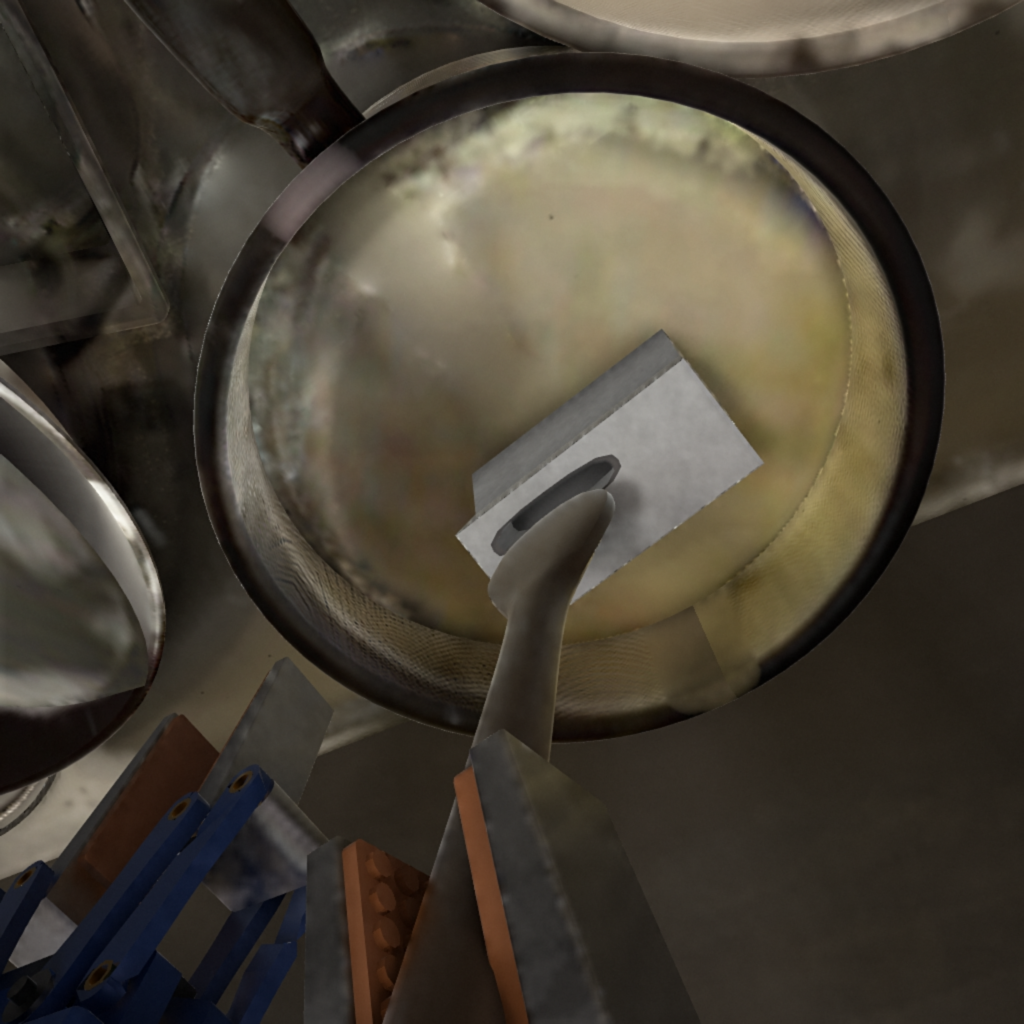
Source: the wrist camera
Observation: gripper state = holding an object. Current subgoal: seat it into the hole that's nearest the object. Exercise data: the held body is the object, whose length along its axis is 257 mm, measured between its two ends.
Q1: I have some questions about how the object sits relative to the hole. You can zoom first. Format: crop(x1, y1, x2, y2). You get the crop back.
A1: crop(400, 380, 700, 680)
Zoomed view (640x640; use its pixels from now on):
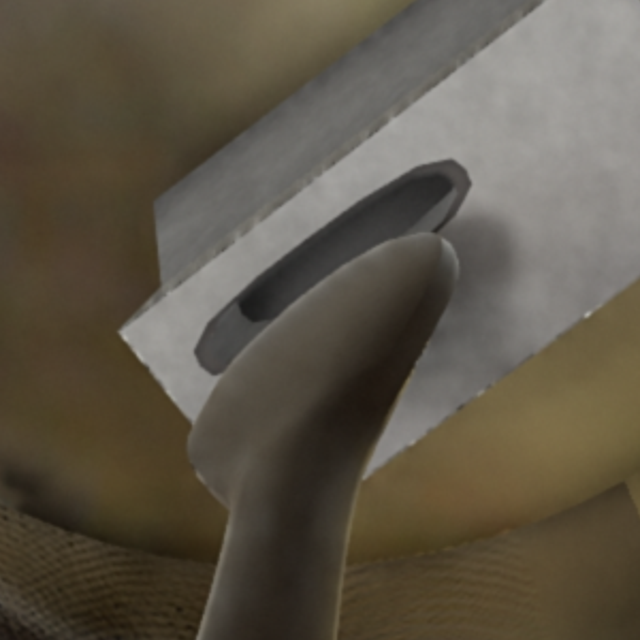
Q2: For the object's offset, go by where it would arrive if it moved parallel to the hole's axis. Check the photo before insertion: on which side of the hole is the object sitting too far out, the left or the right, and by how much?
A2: The right, 1 mm
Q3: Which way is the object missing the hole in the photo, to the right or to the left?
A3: It's missing it to the right.
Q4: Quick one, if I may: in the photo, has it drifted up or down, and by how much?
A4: Down, 2 mm
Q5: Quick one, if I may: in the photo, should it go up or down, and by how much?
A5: Up, 2 mm
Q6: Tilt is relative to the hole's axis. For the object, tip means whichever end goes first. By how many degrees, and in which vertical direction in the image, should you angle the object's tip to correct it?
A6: 3° down
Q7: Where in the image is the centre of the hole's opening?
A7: [330, 269]
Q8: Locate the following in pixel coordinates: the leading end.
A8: [334, 291]
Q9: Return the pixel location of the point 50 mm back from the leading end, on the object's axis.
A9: [307, 406]
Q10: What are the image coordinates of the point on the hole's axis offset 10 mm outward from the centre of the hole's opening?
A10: [322, 283]
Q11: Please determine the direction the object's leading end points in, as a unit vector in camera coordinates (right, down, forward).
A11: [0.10, -0.24, 0.97]
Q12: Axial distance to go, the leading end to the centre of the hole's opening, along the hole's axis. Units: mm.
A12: Can't tell exactly from nearly end-on: roughly 0 to 10 mm. A look from the side would help.
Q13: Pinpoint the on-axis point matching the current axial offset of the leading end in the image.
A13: [327, 275]
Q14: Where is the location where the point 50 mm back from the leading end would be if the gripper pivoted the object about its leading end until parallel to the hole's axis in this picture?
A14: [289, 379]
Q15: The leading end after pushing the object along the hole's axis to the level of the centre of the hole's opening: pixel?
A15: [337, 285]
